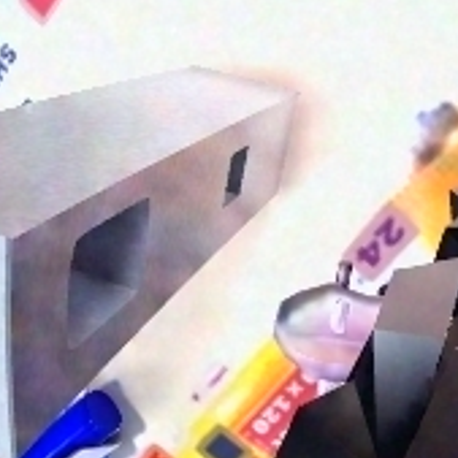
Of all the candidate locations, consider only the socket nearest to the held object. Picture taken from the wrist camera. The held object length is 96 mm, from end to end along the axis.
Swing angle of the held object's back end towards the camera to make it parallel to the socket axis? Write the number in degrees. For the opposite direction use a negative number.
7
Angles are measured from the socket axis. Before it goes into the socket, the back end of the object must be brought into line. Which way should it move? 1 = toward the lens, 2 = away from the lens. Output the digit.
1
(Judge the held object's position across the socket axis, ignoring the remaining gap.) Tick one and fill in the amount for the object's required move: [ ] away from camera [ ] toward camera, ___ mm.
Toward camera, 6.3 mm
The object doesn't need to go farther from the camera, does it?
No, it doesn't.
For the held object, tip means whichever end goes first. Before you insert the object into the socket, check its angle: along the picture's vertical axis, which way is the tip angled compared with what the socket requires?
Down
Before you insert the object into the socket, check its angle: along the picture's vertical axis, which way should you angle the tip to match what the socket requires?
Up
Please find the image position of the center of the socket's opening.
(110, 269)
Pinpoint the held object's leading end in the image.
(276, 318)
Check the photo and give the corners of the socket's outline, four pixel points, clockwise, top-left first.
(70, 242), (153, 190), (141, 289), (65, 360)
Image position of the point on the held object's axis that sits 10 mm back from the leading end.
(330, 329)
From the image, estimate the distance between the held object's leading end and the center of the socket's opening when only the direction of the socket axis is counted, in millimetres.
30.9
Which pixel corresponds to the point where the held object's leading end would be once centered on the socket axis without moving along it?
(270, 317)
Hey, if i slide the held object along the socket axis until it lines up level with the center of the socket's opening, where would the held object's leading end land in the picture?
(122, 272)
